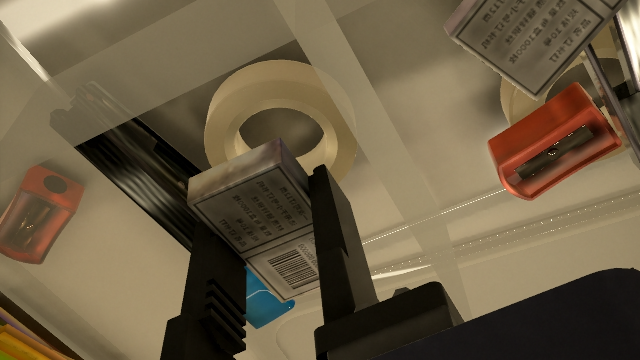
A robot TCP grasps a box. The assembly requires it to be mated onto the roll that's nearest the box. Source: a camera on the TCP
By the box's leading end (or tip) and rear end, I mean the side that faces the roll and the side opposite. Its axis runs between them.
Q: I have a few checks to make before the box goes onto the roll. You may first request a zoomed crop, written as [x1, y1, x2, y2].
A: [120, 50, 410, 340]
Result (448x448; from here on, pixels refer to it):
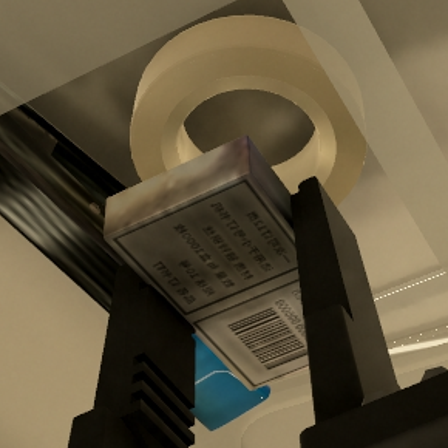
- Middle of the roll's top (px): (248,150)
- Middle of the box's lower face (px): (247,253)
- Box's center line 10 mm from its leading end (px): (249,292)
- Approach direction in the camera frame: [-0.03, -0.63, 0.77]
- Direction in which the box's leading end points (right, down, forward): [-0.09, -0.68, 0.73]
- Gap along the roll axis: 19 mm
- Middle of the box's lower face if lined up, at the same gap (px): (247,212)
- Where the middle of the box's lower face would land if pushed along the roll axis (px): (249,190)
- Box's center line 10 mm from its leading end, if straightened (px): (246,290)
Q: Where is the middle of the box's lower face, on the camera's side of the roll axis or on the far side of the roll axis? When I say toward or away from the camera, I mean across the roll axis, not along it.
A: Far side
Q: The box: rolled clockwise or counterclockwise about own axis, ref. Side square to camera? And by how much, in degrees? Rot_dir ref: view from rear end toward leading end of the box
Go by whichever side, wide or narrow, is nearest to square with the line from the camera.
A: Counterclockwise, 27°
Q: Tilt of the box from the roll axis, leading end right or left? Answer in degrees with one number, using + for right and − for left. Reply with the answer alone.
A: -4
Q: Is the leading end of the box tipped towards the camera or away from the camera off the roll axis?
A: Towards
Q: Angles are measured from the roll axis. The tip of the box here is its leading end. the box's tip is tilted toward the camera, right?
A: yes
